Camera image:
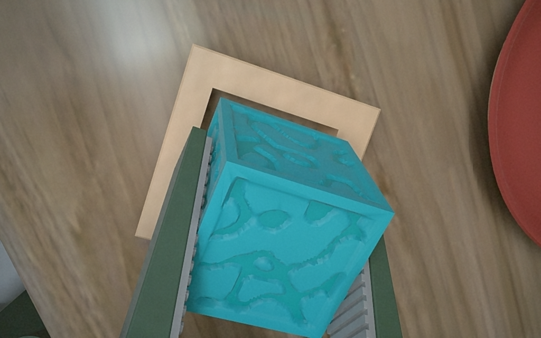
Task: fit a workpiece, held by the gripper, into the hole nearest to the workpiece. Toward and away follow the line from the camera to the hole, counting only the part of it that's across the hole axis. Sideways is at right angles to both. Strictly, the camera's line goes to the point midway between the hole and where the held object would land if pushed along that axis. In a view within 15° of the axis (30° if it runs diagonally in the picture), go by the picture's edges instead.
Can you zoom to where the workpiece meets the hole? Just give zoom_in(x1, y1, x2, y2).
zoom_in(150, 0, 480, 330)
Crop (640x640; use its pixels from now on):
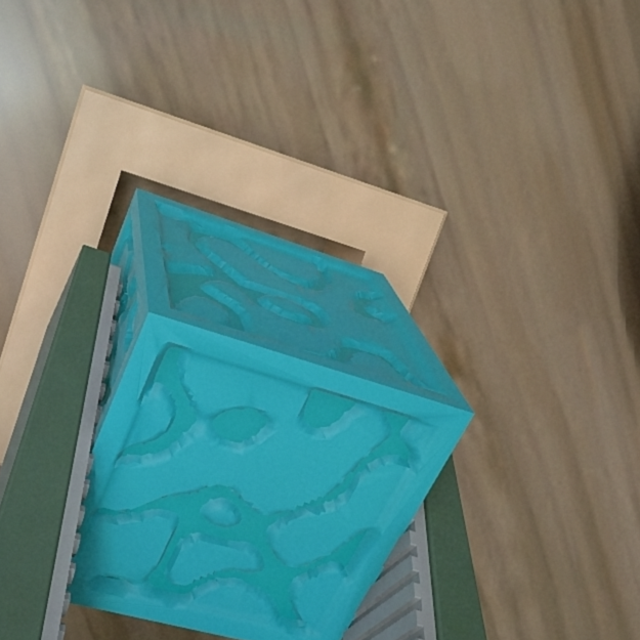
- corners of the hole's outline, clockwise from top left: (121, 170), (365, 251), (281, 481), (43, 417)
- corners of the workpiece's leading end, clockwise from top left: (136, 187), (383, 274), (279, 478), (50, 416)
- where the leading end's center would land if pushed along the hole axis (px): (207, 332)
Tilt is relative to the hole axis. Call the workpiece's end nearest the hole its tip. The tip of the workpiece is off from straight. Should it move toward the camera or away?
away
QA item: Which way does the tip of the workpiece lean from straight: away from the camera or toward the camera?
The tip leans 12° toward the camera.
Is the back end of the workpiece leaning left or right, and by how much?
Left, 7°
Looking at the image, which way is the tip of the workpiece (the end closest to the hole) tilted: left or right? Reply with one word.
right
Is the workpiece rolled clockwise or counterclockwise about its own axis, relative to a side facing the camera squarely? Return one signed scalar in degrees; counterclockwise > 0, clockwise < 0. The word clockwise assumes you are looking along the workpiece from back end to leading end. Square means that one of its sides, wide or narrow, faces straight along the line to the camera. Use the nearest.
-33
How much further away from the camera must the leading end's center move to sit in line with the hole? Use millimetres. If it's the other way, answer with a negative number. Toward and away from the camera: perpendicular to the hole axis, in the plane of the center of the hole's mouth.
0
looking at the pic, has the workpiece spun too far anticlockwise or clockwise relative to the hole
clockwise
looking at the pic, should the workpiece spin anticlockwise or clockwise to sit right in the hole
anticlockwise
